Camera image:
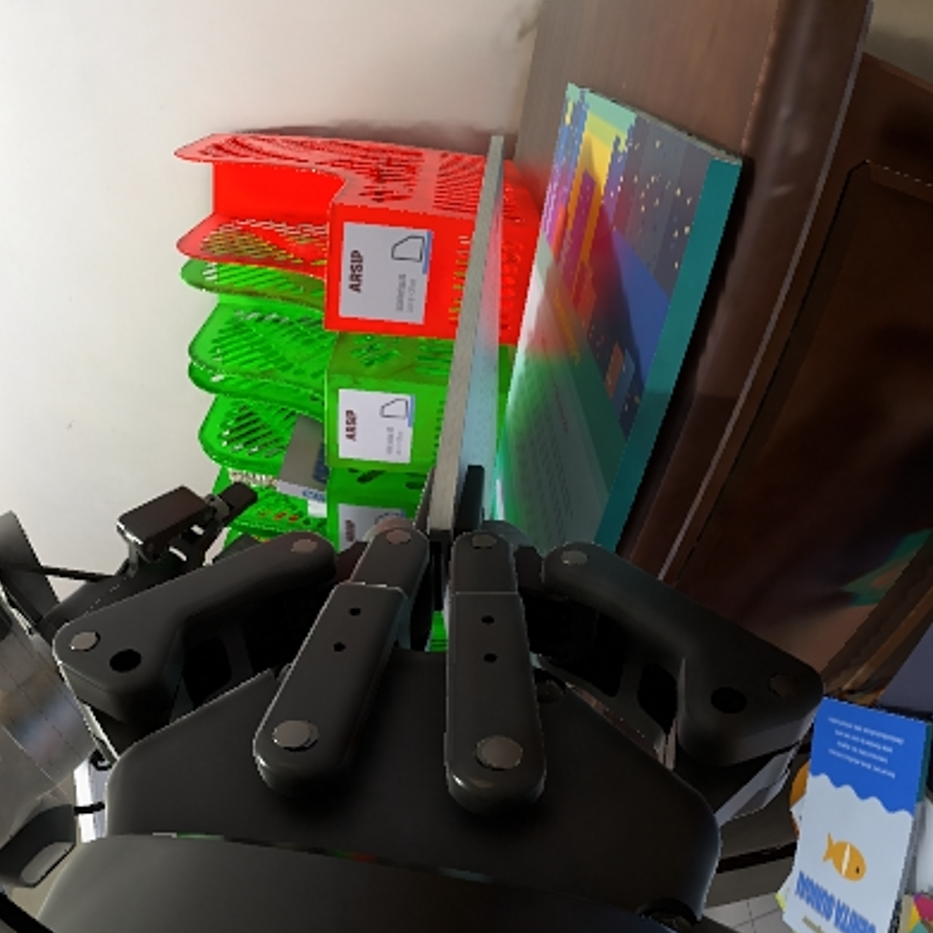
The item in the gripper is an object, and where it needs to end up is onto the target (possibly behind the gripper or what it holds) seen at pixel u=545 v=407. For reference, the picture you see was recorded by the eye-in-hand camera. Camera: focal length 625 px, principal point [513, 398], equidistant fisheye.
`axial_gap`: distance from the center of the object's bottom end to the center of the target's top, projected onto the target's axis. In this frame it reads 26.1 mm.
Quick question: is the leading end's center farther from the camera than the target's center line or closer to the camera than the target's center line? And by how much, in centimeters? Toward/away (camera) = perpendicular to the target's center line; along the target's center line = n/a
Unclear from this view: somewhere between 1.40 cm closer and 0.70 cm farther. A closer look or another angle would help.
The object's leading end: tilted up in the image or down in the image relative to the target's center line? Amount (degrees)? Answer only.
Up, 1 degree
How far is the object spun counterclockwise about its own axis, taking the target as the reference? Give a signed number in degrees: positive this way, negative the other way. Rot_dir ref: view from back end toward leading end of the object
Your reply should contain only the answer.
-19
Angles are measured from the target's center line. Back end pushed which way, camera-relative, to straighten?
Toward the camera.
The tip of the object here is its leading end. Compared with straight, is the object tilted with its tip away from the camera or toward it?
It's tilted with its tip toward the camera.
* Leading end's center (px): [485, 465]
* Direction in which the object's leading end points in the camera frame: [1.00, 0.06, -0.01]
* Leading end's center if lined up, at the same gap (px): [487, 401]
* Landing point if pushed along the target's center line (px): [545, 469]
